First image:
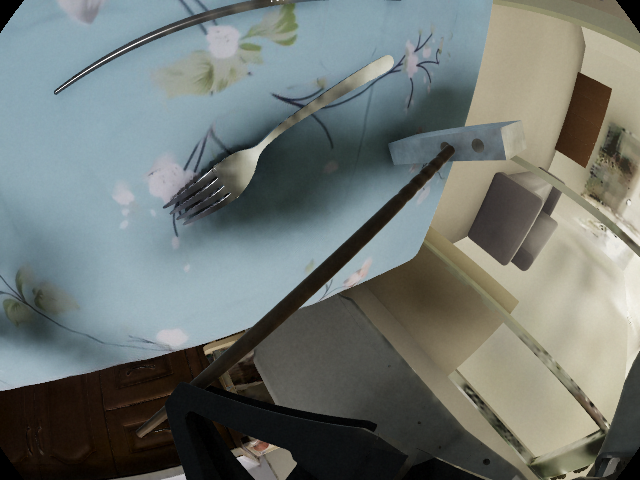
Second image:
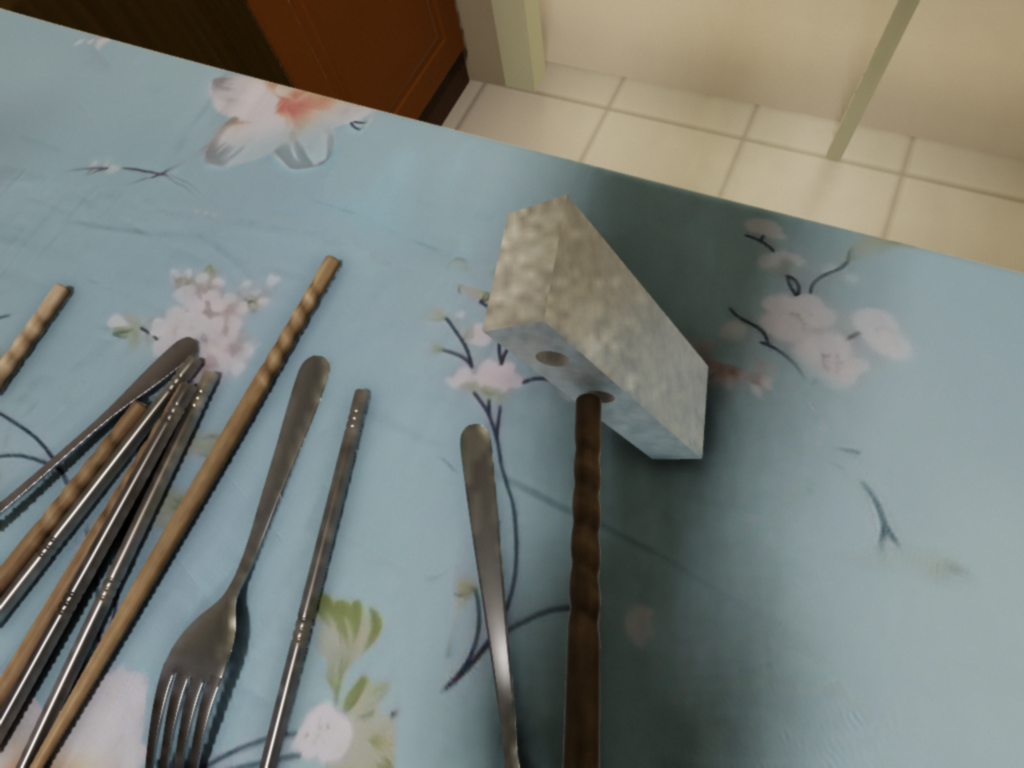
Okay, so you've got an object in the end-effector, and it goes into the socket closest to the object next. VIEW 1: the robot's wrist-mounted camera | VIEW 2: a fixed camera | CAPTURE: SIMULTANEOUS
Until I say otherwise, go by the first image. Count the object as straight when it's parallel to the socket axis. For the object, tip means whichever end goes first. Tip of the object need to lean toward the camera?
Yes

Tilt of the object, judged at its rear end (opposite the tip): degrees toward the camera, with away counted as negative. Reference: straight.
5°

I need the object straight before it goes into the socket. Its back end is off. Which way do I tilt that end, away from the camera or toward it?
Away from the camera.

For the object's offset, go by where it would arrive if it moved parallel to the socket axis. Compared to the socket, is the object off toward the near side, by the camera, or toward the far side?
Toward the near side, 6.6 mm.

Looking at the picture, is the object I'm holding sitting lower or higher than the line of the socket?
lower

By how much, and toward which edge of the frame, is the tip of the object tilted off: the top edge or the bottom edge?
13° toward the top edge

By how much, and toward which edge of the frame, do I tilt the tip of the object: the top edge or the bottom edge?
13° toward the bottom edge

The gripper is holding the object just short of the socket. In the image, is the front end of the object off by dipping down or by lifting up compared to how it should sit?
up
